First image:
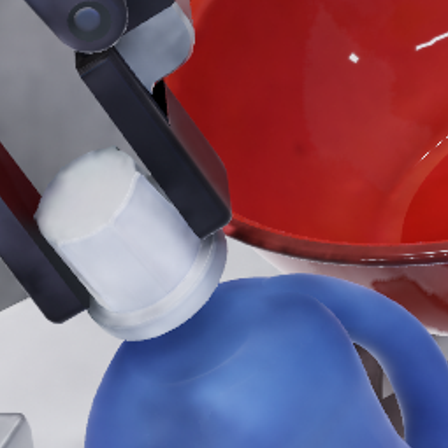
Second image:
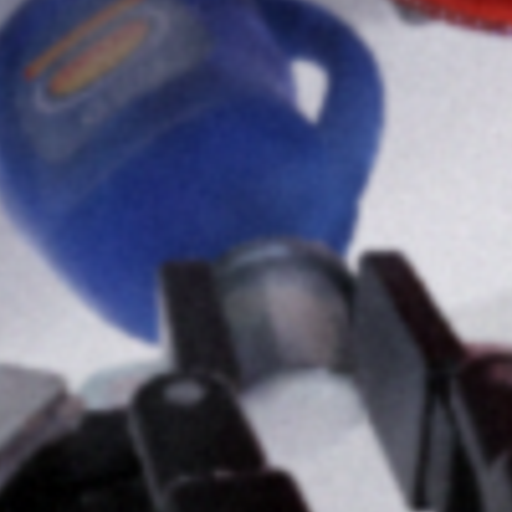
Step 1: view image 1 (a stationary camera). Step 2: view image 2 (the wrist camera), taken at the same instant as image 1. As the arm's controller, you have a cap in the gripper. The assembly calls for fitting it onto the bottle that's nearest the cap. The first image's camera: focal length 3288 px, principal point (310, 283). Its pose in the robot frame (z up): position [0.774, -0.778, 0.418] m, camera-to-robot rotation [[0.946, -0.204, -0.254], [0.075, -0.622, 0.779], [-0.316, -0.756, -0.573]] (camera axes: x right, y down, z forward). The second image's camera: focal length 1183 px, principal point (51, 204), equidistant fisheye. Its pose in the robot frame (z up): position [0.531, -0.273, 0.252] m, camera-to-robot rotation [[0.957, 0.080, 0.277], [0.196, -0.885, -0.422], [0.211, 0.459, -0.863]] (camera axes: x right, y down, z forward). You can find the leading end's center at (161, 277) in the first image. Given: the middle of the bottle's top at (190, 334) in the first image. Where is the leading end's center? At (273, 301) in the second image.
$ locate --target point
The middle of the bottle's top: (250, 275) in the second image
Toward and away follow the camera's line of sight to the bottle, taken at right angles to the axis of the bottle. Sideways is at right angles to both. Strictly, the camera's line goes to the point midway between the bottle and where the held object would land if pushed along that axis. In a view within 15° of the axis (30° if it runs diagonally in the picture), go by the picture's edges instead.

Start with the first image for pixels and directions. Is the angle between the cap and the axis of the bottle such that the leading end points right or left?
right

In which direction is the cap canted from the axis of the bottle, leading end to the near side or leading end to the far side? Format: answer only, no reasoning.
far side

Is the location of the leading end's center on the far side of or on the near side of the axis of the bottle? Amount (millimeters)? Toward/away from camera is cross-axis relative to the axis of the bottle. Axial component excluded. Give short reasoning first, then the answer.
The first image: leading end at (161, 277), bottle at (190, 334)
The second image: leading end at (273, 301), bottle at (250, 275)
Let g be the gap along the axis, d the offset away from the first image's camera, and s the offset to the right in the first image
s ≈ -0.4 mm
In the first image it looks 10.7 mm out along the axis: 0.82 g + 0.57 d = 10.7
In the second image it looks 5.2 mm out along the axis: 0.62 g - 0.72 d + 0.32 s = 5.2
Solving: g = 11.4 mm, d = 2.4 mm
Final answer: far side, 2.4 mm
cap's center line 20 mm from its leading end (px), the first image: (97, 207)
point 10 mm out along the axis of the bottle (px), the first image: (169, 289)
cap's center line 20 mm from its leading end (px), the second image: (291, 397)
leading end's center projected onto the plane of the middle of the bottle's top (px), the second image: (247, 263)
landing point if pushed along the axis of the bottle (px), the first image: (184, 328)

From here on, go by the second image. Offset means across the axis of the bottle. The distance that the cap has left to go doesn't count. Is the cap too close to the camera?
Yes.

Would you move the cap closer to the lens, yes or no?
No
